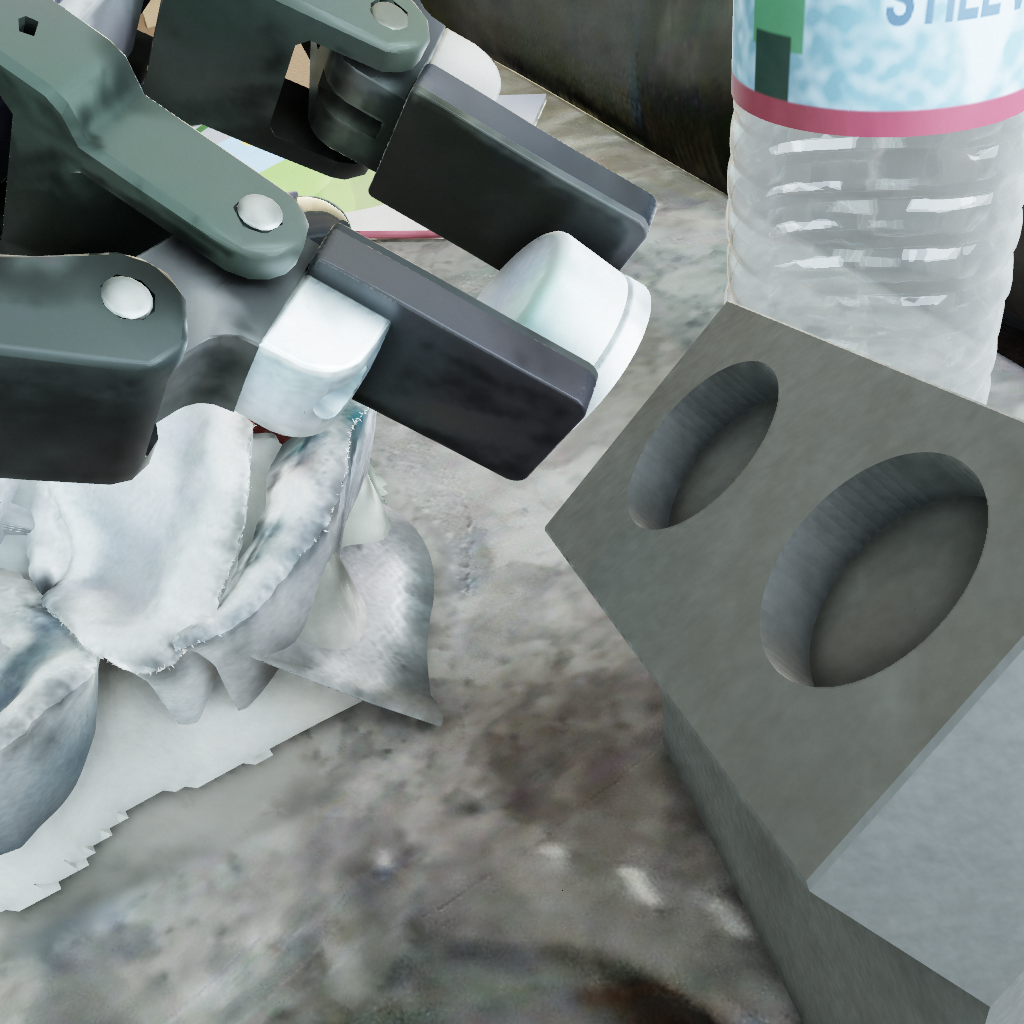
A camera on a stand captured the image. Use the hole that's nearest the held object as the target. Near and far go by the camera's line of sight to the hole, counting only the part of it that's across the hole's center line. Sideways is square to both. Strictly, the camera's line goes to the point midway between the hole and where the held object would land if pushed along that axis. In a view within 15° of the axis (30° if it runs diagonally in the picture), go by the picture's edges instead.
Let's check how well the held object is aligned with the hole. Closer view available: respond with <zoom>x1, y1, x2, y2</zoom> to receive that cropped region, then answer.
<zoom>480, 160, 900, 580</zoom>
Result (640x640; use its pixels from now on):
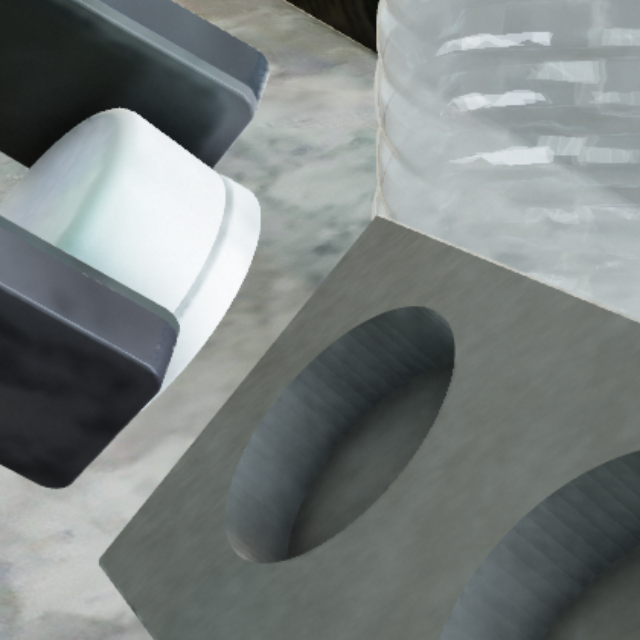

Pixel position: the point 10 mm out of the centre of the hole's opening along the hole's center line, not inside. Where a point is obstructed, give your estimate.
x=260, y=372

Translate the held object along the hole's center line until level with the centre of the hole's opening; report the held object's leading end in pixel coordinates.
x=310, y=445

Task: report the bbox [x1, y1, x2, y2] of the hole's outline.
[225, 306, 454, 562]

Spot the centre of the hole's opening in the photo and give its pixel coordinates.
x=334, y=432

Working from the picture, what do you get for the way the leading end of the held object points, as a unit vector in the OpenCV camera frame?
[0.76, 0.53, 0.38]

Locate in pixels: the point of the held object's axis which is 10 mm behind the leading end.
x=70, y=253

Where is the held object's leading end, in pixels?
x=151, y=317

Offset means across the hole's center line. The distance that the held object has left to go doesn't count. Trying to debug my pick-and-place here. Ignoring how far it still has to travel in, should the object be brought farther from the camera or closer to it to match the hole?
Closer

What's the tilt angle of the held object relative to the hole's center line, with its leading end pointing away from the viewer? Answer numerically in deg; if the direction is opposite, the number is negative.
0

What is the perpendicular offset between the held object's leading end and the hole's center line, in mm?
3.1 mm
